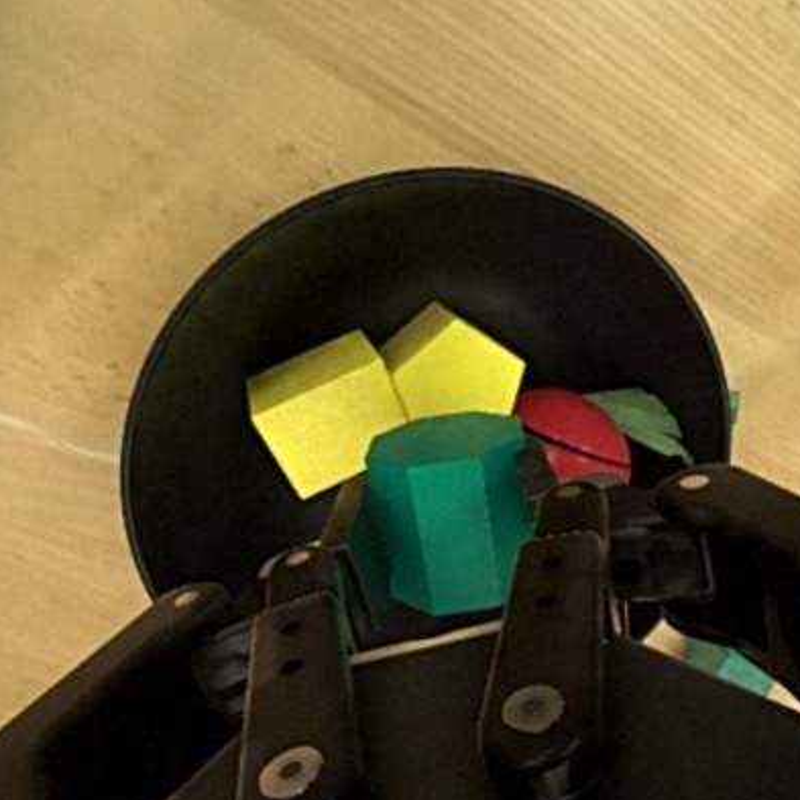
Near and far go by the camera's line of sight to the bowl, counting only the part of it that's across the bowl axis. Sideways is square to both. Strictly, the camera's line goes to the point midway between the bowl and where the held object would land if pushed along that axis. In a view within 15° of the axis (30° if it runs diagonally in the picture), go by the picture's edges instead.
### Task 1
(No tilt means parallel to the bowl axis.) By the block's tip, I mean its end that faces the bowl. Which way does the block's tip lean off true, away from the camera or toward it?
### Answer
Away
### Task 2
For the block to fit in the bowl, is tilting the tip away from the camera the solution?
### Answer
No
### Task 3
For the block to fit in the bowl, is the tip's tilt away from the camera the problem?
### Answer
Yes
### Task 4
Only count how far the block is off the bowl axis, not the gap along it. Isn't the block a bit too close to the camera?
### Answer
Yes
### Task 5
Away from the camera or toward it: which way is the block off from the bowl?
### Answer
toward
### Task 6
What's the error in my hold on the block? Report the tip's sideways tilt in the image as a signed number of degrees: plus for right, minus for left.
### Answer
10°
